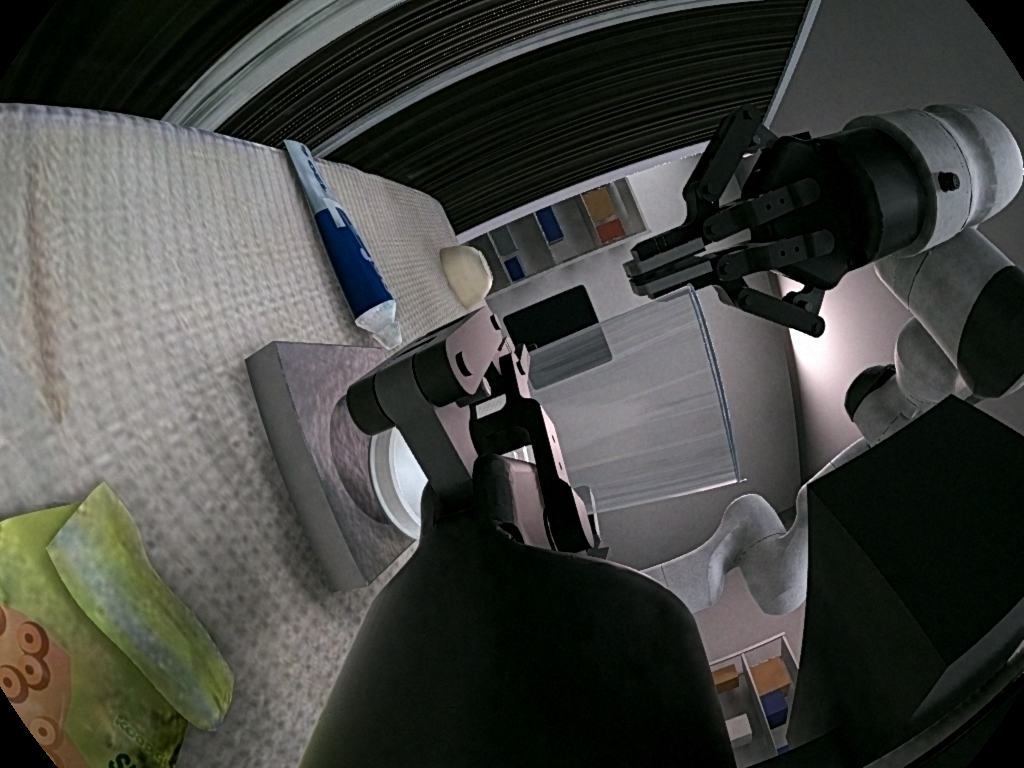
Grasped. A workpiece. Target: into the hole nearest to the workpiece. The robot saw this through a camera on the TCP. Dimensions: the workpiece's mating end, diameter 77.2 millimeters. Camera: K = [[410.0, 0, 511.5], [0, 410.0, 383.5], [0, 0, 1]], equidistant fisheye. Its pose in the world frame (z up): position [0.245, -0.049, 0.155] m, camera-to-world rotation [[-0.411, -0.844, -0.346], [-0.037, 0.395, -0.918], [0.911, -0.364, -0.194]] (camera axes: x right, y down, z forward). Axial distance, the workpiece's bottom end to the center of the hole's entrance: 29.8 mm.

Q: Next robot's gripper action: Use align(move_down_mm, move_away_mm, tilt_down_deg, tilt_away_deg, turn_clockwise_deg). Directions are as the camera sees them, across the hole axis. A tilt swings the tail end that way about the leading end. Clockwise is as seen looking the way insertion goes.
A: align(-15.5, 7.6, -4, 15, 0)
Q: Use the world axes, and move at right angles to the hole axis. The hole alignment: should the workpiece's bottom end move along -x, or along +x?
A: +x
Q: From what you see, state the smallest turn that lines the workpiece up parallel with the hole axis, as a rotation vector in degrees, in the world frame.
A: [16, -3, 0]
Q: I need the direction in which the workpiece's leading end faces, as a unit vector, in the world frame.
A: [-0.04, -0.27, -0.96]
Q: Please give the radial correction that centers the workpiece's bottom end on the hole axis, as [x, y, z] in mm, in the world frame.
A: [10.7, -13.5, 0.0]
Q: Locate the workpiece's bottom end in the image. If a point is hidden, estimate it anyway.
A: [422, 469]
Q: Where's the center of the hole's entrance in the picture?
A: [376, 456]
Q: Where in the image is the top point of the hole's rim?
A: [354, 392]
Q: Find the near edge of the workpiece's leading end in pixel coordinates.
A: [371, 488]
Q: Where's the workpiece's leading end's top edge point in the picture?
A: [402, 400]
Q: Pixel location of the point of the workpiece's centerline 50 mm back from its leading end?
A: [500, 452]
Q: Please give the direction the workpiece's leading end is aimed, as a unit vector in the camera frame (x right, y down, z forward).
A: [-0.85, 0.28, 0.45]
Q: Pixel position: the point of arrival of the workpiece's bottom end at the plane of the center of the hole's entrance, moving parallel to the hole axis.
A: [379, 484]
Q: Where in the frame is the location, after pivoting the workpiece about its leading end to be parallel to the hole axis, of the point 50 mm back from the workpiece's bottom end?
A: [507, 439]
